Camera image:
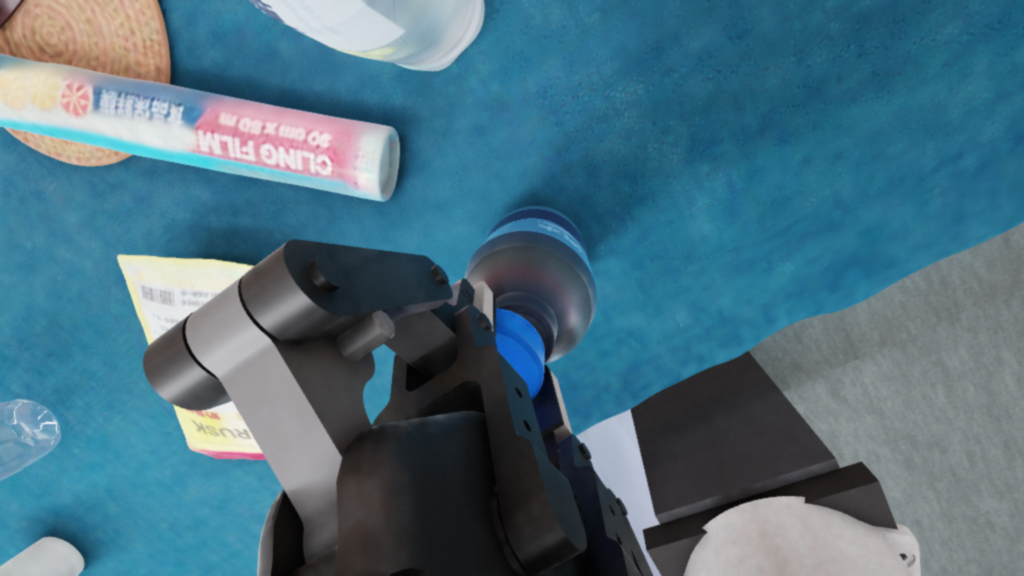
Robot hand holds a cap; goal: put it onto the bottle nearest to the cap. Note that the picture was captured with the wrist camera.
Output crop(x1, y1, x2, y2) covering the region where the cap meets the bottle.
crop(410, 220, 590, 400)
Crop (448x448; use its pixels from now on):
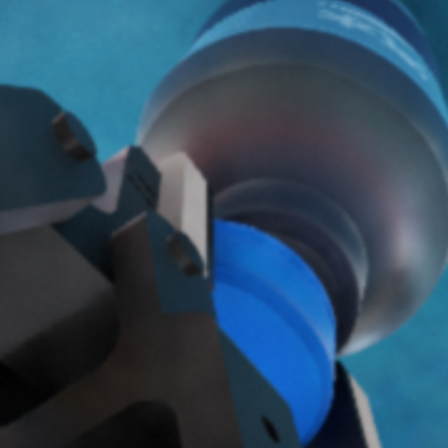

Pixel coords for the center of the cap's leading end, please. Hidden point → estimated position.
(219, 324)

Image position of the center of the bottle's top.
(264, 304)

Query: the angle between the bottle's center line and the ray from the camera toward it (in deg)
27 degrees

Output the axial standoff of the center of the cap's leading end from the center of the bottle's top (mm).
4 mm

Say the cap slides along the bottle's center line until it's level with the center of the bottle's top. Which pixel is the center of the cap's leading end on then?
(223, 312)

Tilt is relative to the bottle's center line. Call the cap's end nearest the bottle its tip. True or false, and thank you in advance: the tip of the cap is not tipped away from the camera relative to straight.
True

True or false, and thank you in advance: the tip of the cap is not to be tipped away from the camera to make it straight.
False

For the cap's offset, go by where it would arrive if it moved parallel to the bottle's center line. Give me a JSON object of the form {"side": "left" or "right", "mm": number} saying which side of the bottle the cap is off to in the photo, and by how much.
{"side": "left", "mm": 6}

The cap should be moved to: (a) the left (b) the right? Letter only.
b

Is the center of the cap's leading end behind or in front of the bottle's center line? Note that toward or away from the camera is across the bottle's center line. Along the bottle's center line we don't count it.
Behind

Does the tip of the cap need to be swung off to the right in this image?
Yes.

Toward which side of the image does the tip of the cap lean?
Left
